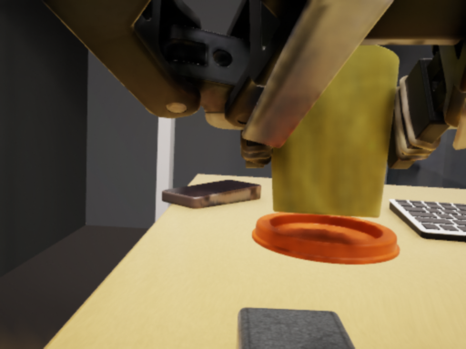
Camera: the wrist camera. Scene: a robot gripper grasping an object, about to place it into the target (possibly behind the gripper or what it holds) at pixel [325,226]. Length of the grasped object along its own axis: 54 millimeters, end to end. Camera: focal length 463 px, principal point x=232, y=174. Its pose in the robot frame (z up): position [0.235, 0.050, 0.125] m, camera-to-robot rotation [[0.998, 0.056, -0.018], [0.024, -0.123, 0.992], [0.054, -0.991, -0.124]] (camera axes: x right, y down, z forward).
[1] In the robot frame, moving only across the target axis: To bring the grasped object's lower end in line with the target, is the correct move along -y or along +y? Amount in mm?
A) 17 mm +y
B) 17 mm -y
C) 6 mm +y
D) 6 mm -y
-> C
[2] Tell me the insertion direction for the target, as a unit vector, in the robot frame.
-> [0.00, 0.00, -1.00]
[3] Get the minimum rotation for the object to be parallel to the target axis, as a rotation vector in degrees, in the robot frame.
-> [12, 0, 0]
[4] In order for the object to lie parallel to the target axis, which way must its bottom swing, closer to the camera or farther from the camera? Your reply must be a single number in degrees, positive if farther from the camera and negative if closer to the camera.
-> +11.4
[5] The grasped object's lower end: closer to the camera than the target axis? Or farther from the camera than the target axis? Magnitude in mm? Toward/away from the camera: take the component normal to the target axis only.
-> Closer, 6 mm
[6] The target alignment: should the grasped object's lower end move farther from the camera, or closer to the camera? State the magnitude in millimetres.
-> Farther, 6 mm
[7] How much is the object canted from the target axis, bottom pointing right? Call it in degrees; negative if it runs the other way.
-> +2.0
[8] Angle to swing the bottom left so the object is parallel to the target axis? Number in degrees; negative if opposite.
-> +2.0
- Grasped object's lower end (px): x=325, y=215
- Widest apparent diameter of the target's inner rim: 111 px
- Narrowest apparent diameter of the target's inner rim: 24 px
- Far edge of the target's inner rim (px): x=326, y=215
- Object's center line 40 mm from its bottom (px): x=330, y=101
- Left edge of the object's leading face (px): x=272, y=211
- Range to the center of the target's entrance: 17.1 cm
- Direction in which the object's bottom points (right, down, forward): [-0.06, 1.00, -0.08]
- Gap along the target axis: 5 mm
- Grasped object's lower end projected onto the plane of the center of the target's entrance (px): x=324, y=229
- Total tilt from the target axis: 11.6°
